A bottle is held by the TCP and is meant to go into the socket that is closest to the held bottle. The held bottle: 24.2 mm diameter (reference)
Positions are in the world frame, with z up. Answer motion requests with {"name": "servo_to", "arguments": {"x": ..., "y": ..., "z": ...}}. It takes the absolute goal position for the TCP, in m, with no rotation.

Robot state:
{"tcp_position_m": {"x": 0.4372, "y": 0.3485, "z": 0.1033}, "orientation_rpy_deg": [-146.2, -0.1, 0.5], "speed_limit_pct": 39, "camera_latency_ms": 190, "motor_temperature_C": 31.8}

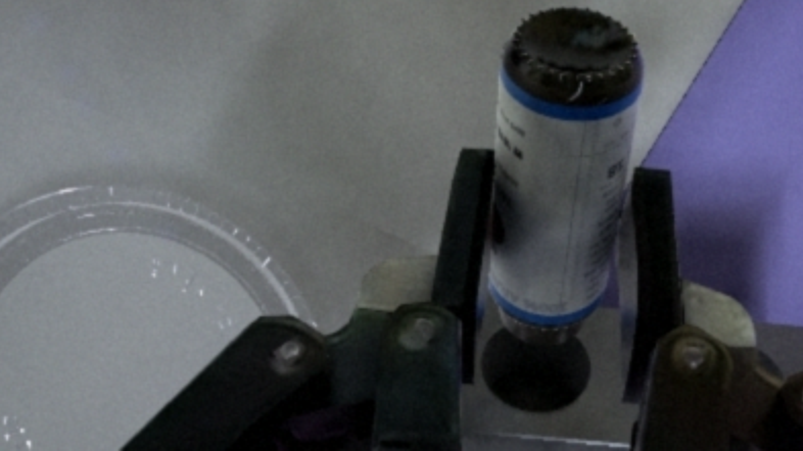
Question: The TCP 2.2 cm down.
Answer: {"name": "servo_to", "arguments": {"x": 0.4372, "y": 0.3485, "z": 0.0813}}
